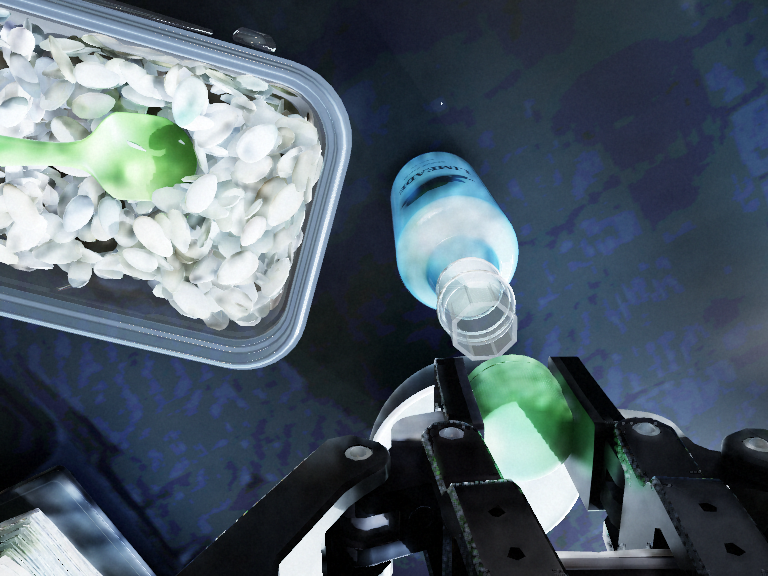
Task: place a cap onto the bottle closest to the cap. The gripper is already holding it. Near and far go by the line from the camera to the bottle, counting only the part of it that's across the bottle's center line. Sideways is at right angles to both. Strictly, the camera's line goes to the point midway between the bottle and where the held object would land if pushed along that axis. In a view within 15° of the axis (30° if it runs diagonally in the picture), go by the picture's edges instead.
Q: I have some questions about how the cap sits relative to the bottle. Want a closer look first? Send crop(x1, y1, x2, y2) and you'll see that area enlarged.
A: crop(380, 210, 630, 460)
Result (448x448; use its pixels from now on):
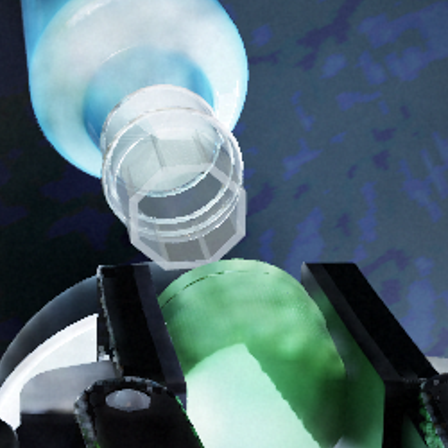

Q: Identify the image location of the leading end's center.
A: [230, 334]

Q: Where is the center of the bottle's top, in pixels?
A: [187, 217]

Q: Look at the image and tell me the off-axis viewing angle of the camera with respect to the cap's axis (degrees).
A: 35

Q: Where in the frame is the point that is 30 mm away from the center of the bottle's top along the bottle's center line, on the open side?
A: [222, 311]

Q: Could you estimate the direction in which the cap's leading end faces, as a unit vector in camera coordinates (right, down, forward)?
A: [-0.01, -0.40, 0.91]

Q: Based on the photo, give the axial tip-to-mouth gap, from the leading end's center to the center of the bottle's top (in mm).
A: 30.6

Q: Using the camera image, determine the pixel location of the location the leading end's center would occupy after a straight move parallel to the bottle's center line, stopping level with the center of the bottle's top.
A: [194, 235]

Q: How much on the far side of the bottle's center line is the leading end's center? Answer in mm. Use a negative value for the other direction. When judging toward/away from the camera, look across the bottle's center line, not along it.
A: 3.6

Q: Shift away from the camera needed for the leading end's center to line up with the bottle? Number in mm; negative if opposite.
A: -3.6

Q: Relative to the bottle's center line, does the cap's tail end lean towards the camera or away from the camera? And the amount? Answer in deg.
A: 1° away

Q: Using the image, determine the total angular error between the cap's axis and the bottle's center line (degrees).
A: 1
